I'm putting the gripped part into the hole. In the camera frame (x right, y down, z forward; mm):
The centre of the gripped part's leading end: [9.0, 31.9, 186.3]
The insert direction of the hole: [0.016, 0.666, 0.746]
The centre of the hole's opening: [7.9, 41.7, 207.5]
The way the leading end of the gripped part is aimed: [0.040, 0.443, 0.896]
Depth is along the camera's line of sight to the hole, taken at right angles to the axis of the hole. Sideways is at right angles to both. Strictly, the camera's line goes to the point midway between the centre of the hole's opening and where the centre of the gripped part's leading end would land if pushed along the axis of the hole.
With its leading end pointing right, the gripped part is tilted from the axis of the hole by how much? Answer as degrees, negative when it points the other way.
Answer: 1

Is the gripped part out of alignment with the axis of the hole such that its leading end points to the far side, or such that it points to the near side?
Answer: far side

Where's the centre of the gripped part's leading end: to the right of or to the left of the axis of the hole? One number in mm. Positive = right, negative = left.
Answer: 1.9

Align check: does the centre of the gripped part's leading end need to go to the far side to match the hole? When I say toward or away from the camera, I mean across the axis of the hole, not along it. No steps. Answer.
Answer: yes
